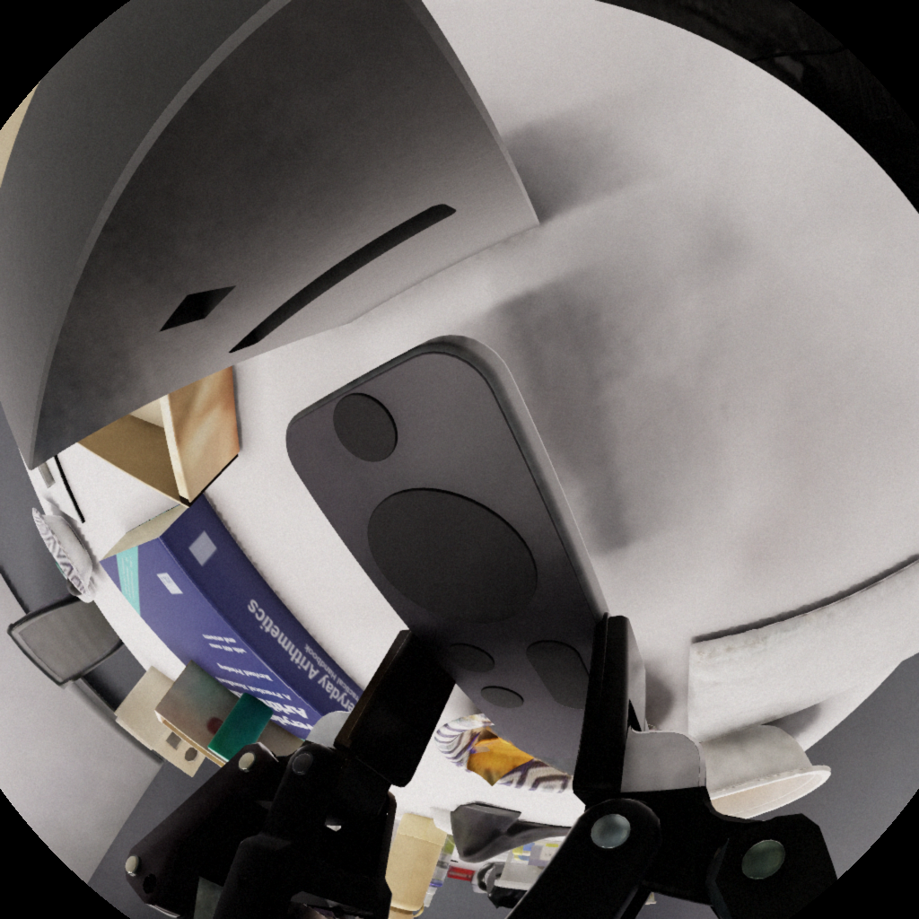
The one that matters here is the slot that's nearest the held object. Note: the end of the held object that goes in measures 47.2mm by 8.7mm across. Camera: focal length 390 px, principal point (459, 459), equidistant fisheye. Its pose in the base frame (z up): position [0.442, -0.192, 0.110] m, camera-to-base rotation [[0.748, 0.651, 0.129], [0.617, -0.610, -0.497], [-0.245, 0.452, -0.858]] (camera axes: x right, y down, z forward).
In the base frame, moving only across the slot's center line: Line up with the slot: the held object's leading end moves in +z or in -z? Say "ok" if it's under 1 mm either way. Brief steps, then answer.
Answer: Move right ≈ 2.6 mm, along [0.34, 0.77, -0.53]
Move away from the camera ≈ 0.3 mm, along [-0.22, -0.49, -0.85]
z: 2.6 × -0.53 + 0.3 × -0.85 = -1.6 mm
So: -z
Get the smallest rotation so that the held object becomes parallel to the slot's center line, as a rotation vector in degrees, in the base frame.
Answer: [0, 0, -1]
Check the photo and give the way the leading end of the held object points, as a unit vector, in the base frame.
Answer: [-0.92, 0.39, 0.00]
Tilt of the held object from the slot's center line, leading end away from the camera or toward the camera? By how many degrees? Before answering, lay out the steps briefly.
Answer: If it were straight, the held object would be seen about 91° from end-on
It's seen about 90° from end-on
Its rear end leans 91 - 90 = 1° toward the camera, so its leading end points away from the camera
So: away, 1 deg
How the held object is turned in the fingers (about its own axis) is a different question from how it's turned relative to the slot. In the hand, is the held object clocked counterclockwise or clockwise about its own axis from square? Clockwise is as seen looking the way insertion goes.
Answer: counterclockwise
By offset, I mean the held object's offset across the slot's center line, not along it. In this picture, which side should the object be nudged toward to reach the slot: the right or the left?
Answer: It should be nudged toward the right.
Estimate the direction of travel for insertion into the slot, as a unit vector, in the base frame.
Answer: [-0.91, 0.41, 0.00]
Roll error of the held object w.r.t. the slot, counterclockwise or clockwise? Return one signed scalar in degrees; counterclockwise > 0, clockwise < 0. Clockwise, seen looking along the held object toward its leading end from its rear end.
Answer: 6
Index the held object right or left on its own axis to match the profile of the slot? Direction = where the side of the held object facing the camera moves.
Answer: right
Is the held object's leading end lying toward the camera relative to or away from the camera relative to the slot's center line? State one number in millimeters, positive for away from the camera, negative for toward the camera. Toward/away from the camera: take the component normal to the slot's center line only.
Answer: -0.3
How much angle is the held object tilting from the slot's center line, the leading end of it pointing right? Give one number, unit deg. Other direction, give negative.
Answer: -1
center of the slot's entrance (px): (323, 284)
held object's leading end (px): (354, 378)
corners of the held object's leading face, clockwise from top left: (278, 424), (304, 408), (436, 335), (456, 324)
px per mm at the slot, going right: 6.0
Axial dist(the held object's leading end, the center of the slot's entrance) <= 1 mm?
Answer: no
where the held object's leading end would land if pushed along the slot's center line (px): (309, 291)
